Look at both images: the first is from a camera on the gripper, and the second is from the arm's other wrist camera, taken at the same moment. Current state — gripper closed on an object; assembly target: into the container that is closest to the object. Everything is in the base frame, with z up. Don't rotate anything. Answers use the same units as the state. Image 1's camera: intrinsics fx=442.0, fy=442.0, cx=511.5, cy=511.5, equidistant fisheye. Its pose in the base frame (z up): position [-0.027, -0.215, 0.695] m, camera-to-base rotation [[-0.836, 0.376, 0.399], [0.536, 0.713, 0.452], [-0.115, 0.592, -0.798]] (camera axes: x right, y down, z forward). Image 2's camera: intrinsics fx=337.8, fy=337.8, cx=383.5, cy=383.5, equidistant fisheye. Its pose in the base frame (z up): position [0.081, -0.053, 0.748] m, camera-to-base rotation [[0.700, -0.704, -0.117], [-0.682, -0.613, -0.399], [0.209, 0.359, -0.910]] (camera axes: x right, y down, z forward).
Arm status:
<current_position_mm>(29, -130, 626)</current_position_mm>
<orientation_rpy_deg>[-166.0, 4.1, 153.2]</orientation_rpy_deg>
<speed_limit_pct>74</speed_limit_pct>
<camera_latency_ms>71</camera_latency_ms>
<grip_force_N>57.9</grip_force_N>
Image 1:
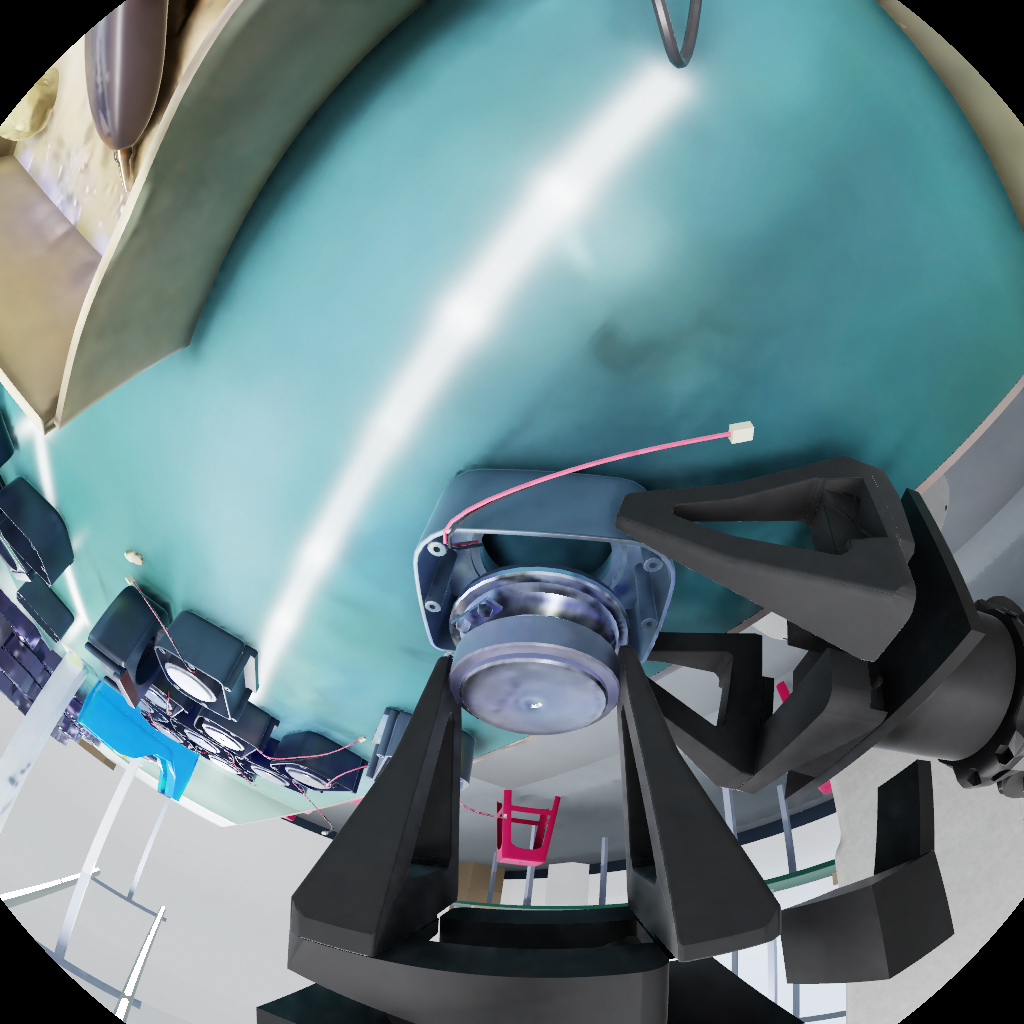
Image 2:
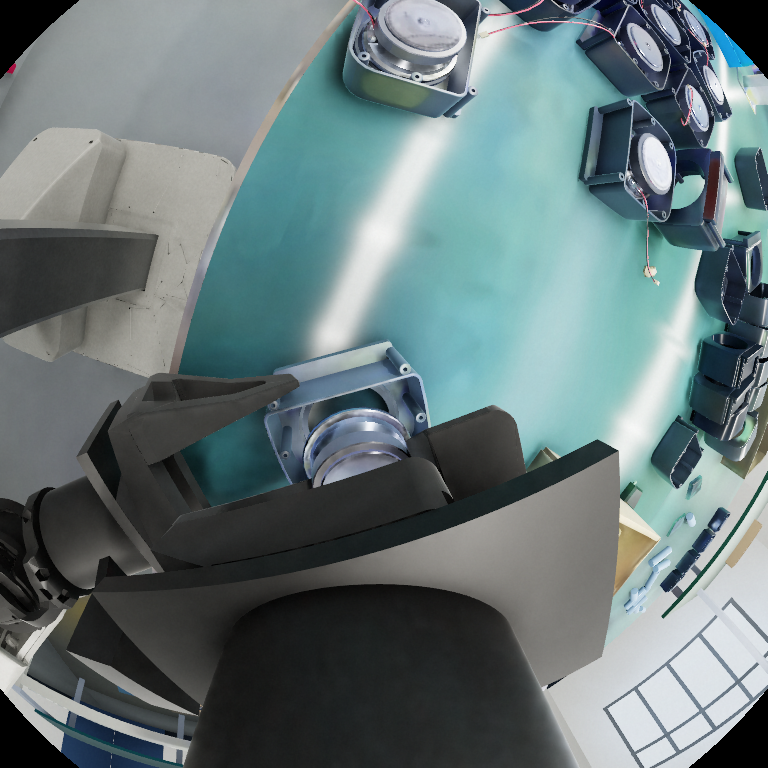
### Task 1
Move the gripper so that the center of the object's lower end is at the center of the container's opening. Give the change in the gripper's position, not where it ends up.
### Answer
(0, 0, -9)
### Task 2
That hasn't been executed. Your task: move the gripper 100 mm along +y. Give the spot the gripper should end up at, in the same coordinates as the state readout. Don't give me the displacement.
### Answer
(29, -30, 626)
